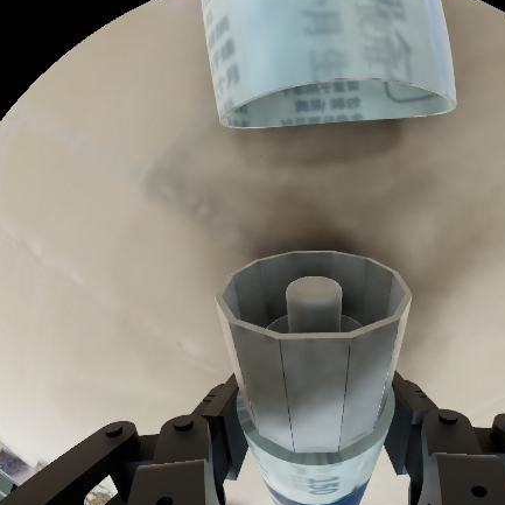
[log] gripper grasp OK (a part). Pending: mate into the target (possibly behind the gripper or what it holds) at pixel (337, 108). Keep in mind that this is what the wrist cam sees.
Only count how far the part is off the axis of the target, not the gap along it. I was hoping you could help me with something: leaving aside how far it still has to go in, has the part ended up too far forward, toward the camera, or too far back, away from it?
forward

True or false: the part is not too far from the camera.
True

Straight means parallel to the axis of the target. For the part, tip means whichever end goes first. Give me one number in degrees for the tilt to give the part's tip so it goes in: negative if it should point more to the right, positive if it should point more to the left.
+6.2°

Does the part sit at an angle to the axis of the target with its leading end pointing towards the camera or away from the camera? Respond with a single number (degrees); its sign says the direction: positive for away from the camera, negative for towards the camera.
-0.3
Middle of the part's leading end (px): (313, 280)
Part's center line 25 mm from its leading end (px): (314, 367)
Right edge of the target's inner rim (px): (442, 112)
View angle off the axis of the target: 79.2 degrees
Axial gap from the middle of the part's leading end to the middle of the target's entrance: 36.1 mm
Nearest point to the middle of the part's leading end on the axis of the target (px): (352, 260)
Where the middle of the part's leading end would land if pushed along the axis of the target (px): (288, 104)
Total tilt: 6.2 degrees
